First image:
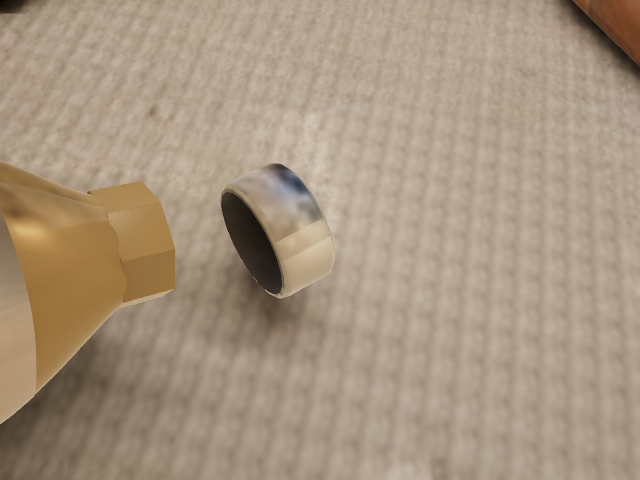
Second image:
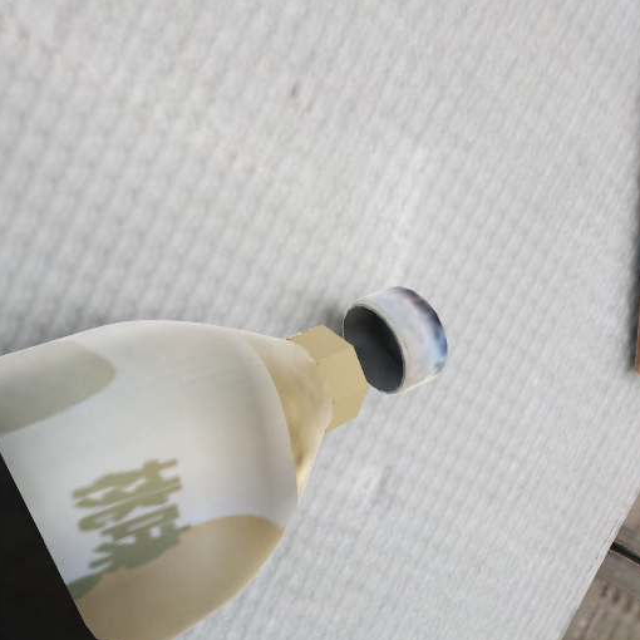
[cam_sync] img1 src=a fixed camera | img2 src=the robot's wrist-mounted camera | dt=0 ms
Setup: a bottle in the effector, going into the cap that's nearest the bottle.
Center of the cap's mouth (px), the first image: [251, 243]
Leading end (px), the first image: [152, 239]
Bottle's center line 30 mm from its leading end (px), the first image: [30, 268]
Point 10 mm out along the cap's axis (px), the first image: [219, 259]
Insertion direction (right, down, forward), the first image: [0.82, -0.44, 0.37]
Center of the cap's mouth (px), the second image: [371, 349]
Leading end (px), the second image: [327, 372]
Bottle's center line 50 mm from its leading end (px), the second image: [182, 439]
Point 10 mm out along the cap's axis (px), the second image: [346, 360]
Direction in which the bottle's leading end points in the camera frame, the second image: [0.83, -0.31, 0.45]
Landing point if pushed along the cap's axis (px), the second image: [397, 342]
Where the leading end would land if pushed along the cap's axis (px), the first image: [239, 197]
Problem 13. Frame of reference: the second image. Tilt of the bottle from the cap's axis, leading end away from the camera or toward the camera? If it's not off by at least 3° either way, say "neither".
Away
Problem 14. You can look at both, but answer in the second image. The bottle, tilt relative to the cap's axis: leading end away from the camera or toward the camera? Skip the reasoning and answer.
Away
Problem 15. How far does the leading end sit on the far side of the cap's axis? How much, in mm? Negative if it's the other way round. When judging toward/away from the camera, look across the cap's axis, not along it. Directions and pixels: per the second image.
-15.8
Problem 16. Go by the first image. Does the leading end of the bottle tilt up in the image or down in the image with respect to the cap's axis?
Down
